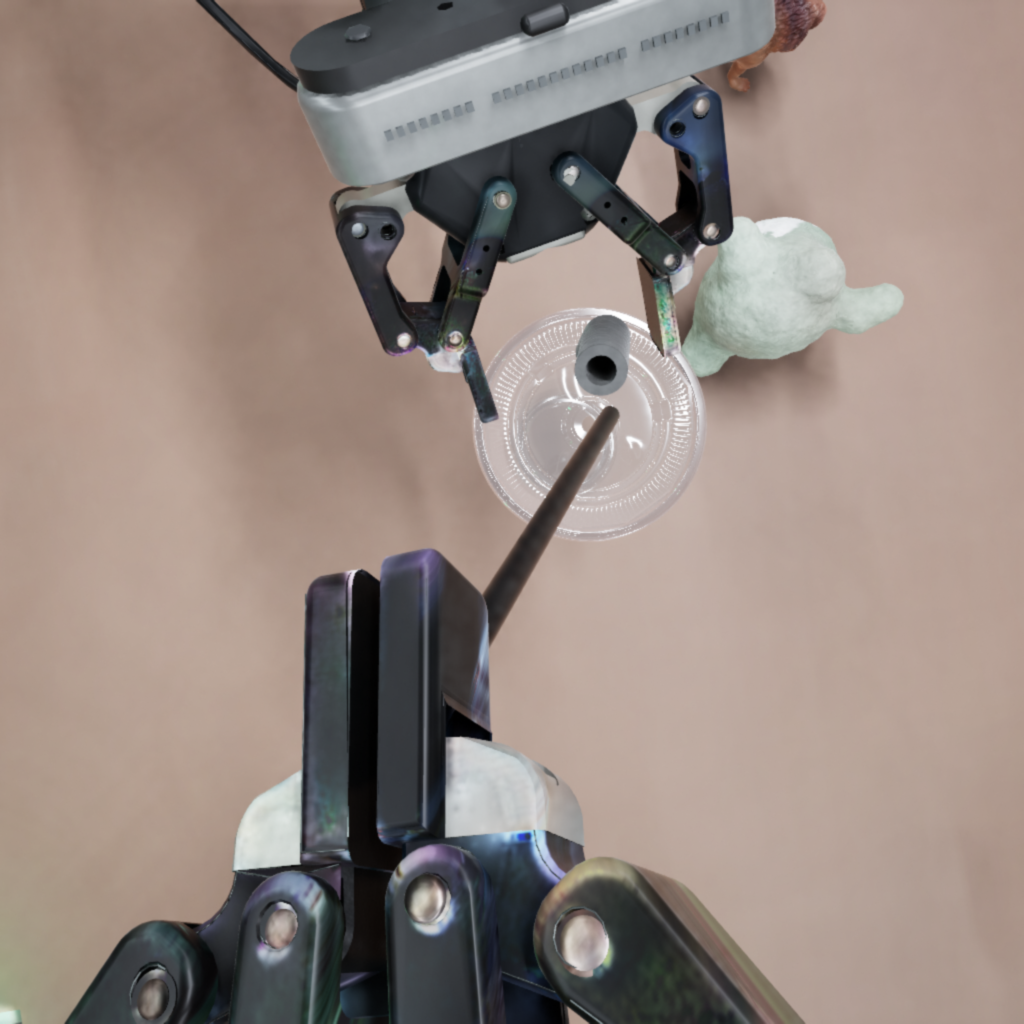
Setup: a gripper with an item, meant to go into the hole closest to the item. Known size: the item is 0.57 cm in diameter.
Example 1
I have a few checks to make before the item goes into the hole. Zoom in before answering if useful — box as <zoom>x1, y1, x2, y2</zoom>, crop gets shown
<zoom>540, 300, 700, 460</zoom>
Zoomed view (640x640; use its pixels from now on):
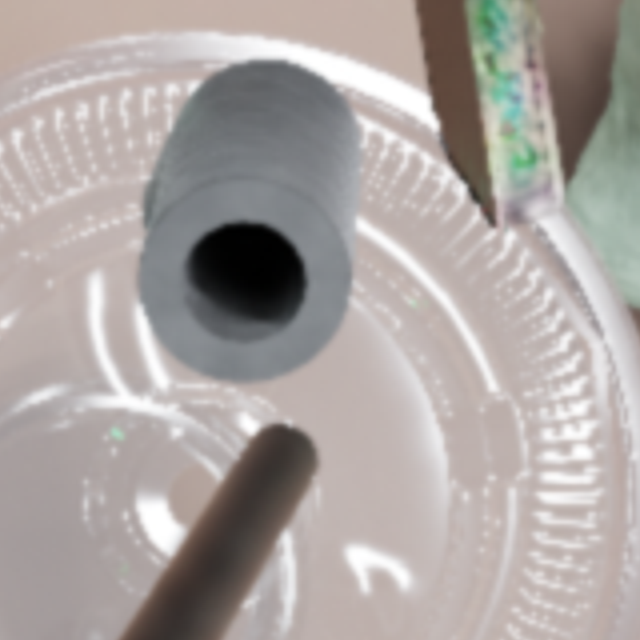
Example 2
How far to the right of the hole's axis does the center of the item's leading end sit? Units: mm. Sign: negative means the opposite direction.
5
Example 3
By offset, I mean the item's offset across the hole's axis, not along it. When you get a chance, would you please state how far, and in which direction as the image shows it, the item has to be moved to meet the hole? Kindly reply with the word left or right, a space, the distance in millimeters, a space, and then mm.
left 5 mm
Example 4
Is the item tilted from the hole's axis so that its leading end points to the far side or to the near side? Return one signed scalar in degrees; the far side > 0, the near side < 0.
4
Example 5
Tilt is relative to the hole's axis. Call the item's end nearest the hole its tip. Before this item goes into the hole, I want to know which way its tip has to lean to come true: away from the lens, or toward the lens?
Toward the lens
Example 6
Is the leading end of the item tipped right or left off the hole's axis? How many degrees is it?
Right, 7 degrees
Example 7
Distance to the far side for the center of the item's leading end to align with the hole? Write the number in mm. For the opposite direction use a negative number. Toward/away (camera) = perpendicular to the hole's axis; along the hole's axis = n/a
2
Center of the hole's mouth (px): [243, 282]
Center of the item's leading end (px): [280, 461]
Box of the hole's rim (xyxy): [181, 221, 306, 342]
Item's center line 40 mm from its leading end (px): [190, 609]
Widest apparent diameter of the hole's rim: 126 px
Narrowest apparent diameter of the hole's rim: 120 px
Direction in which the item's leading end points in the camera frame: [0.24, -0.34, 0.91]
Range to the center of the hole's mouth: 34.1 cm
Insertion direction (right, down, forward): [0.13, -0.42, 0.90]
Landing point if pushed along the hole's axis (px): [304, 267]
